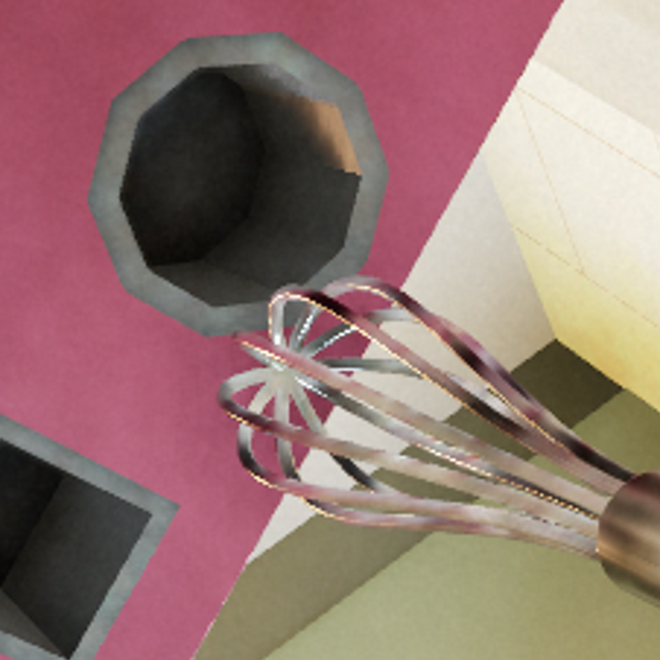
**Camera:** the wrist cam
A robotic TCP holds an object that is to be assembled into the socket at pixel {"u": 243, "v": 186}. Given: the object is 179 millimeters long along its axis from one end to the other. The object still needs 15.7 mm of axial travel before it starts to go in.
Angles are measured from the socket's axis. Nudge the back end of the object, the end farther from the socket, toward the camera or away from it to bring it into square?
Toward the camera
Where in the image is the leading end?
(284, 367)
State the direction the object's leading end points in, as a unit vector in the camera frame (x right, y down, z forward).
[-0.61, -0.27, 0.75]
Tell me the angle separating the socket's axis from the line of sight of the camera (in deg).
19
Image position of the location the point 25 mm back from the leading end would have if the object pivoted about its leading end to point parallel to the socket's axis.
(399, 424)
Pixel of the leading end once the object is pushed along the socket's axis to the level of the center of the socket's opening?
(223, 338)
